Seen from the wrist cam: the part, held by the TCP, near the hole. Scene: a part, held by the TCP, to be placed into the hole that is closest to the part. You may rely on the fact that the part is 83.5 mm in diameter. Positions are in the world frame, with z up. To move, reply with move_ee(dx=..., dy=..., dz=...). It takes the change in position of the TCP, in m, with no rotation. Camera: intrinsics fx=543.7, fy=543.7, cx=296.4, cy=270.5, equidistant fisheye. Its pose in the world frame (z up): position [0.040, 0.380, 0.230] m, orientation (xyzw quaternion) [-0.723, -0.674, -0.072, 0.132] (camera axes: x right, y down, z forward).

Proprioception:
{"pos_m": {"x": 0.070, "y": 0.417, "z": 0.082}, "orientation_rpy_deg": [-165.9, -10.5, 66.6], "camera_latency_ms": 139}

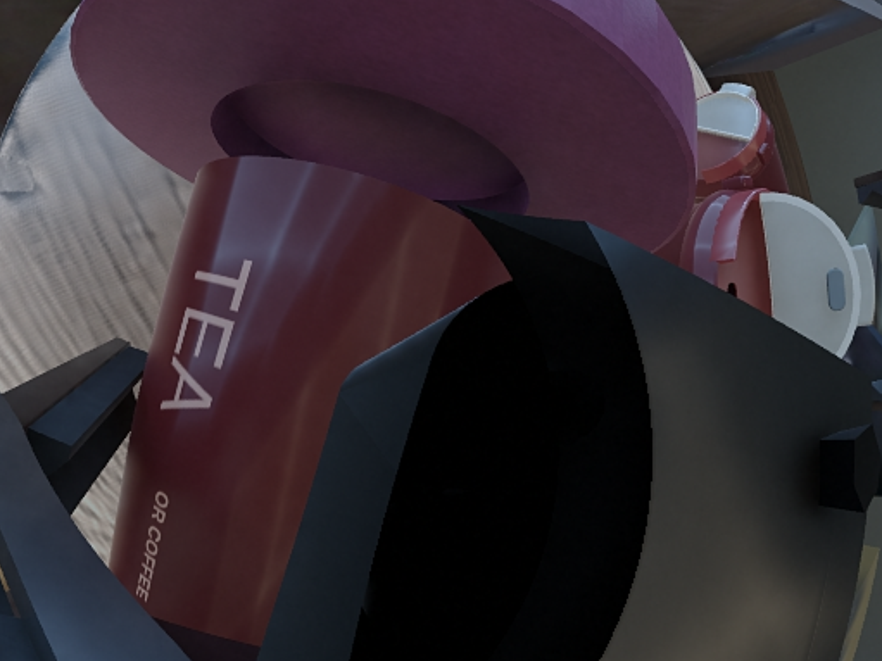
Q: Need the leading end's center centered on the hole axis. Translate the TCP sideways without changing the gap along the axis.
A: move_ee(dx=0.000, dy=0.000, dz=-0.006)

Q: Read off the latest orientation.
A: [-165.9, -10.5, 66.6]
